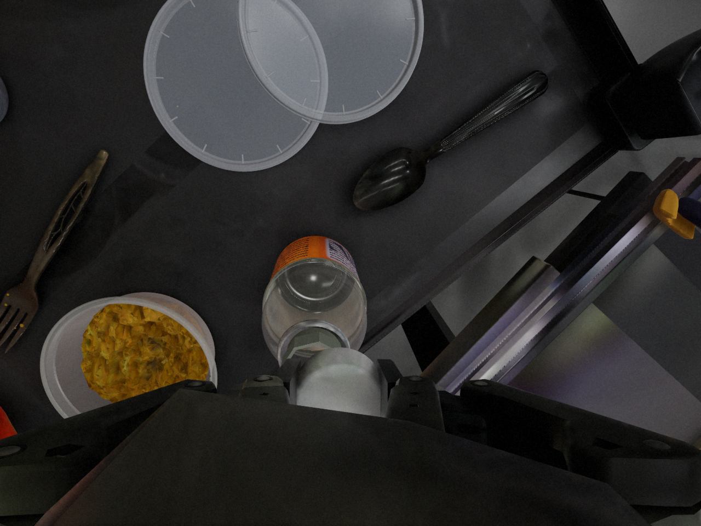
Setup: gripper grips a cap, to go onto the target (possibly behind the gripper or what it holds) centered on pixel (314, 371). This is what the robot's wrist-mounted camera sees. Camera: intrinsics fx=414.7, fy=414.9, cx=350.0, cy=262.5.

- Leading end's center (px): [338, 385]
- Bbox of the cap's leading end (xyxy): [295, 347, 380, 421]
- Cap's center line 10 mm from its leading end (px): [339, 400]
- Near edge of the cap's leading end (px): [338, 347]
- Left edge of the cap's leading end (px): [295, 386]
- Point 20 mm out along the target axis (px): [313, 398]
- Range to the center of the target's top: 18.9 cm
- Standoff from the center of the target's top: 15.4 mm
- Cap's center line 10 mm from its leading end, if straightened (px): [339, 400]
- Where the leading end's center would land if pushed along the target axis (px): [337, 365]

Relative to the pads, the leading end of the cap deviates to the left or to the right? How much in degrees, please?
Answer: Left, 1°

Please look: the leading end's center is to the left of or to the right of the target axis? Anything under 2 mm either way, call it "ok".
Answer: Right

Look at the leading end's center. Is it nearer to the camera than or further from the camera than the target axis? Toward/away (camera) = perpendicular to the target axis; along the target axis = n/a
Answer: Nearer

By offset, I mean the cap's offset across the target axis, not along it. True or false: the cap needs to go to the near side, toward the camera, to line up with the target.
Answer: False
